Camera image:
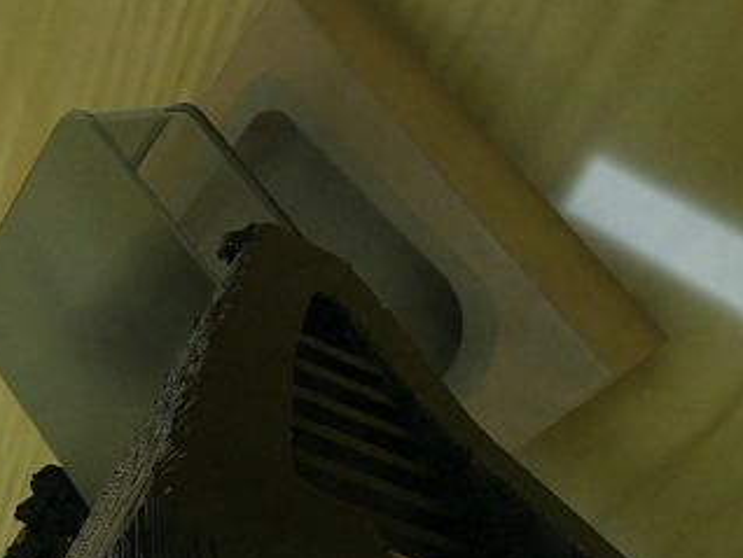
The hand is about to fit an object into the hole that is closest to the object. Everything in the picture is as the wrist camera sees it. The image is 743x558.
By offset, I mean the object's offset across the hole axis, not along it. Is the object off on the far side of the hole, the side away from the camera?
No
